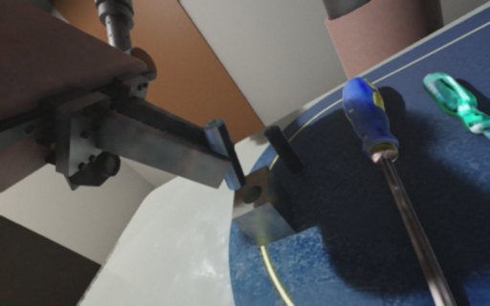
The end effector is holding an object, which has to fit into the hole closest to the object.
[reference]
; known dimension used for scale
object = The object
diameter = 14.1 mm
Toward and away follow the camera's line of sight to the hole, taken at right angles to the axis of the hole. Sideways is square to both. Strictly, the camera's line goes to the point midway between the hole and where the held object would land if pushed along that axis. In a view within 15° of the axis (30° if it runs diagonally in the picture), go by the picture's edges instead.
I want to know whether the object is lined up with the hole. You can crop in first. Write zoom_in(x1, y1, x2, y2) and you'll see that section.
zoom_in(170, 120, 280, 230)
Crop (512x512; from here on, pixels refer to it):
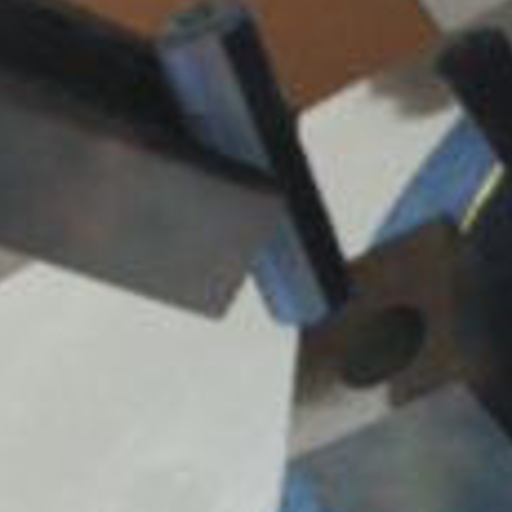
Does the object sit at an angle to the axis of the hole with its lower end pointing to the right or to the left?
left
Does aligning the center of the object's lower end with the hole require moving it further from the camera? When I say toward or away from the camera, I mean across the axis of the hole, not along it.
no
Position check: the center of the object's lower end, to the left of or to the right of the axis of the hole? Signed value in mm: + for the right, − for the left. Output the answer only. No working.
-3
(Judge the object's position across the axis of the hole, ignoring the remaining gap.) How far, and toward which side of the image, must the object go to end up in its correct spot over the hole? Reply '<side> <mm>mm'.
right 3mm
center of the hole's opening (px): [381, 345]
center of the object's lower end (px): [312, 300]
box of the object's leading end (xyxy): [269, 270, 355, 331]
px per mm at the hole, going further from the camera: 3.9
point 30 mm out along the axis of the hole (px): [259, 210]
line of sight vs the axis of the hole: 55°
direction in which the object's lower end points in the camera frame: [0.29, 0.83, 0.47]
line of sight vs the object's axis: 54°
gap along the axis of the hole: 8 mm
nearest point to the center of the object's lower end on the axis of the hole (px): [350, 311]
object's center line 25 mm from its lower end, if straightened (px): [210, 189]
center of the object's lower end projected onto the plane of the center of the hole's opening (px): [342, 332]
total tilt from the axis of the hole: 18°
